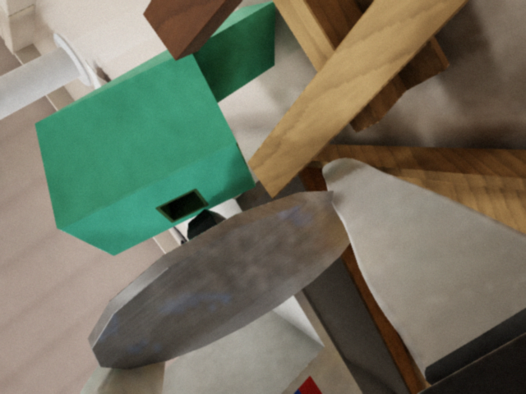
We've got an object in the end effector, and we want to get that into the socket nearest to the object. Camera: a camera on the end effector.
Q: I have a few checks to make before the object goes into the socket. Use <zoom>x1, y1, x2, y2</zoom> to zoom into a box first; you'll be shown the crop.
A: <zoom>130, 140, 310, 320</zoom>
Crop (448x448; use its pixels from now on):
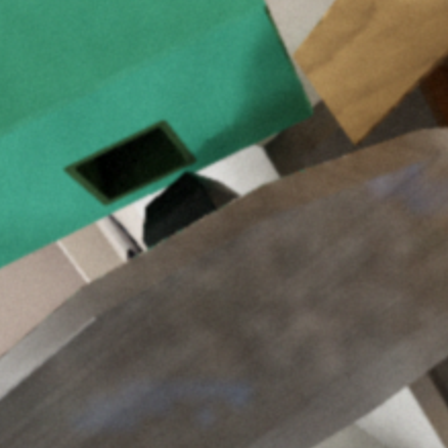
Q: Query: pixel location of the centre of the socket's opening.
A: (133, 164)
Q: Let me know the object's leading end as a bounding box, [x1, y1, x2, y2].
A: [137, 165, 225, 218]
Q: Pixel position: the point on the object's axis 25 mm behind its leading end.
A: (278, 371)
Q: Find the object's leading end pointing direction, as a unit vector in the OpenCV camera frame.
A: [-0.49, -0.75, 0.44]
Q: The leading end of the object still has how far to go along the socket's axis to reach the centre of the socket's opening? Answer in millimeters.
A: 3 mm
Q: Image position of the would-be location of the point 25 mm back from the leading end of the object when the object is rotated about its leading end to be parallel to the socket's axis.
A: (260, 383)
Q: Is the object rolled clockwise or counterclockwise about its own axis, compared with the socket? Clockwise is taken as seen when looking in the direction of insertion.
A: counterclockwise
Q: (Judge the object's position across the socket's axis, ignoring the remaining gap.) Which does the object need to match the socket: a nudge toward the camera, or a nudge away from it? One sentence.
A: It needs a nudge toward the camera.
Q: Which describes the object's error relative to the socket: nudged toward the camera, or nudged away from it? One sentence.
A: It's nudged away from the camera.
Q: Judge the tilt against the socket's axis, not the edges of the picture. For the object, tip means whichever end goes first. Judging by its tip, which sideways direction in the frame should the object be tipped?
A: Right
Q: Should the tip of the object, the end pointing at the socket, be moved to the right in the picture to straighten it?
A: Yes
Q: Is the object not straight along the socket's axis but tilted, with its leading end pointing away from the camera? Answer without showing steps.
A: yes
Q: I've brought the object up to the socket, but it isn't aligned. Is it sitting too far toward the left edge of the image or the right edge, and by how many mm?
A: The right edge, 4 mm
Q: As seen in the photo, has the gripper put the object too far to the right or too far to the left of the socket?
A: It has put it too far to the right.
